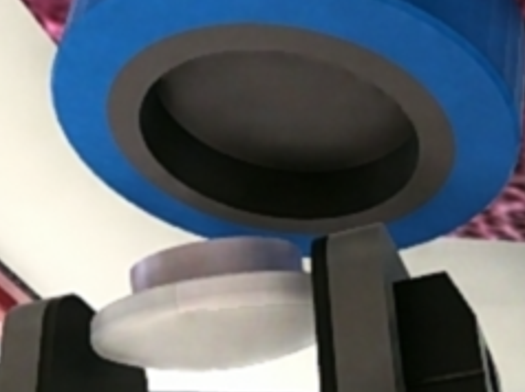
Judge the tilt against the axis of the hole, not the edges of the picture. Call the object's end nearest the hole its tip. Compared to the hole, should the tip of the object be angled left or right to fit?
Right.
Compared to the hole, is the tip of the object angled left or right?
Left.
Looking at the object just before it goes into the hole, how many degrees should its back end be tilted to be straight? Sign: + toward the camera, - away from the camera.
+11°
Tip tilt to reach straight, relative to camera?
11° away from the camera.
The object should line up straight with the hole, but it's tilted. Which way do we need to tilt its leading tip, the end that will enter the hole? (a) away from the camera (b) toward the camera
a
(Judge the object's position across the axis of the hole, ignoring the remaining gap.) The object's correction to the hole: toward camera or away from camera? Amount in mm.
Toward camera, 8.3 mm.
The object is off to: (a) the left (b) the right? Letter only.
a
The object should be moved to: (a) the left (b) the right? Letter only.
b
